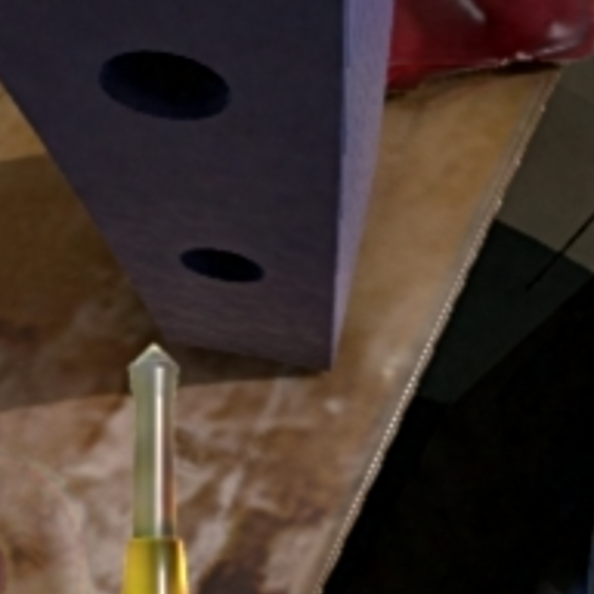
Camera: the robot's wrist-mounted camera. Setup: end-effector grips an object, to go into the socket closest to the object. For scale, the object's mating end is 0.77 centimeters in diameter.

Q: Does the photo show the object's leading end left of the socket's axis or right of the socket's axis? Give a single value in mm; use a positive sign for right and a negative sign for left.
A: +5.0

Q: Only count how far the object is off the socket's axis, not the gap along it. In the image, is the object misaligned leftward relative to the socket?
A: No

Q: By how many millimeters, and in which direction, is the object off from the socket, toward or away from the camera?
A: 3.1 mm away from the camera

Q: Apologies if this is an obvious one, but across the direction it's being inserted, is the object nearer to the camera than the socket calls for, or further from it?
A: further

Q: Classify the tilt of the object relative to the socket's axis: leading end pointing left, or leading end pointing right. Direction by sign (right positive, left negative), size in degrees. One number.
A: -12

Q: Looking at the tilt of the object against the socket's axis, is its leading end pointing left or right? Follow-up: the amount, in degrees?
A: 12 deg left
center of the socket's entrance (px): (164, 87)
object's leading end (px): (153, 344)
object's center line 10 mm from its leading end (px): (154, 448)
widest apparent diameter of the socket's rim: 137 px
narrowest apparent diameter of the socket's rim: 65 px
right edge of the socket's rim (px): (231, 102)
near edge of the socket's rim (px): (171, 53)
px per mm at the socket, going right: 10.9
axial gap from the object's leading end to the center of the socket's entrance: 26.2 mm
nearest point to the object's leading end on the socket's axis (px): (100, 324)
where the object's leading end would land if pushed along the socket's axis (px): (212, 114)
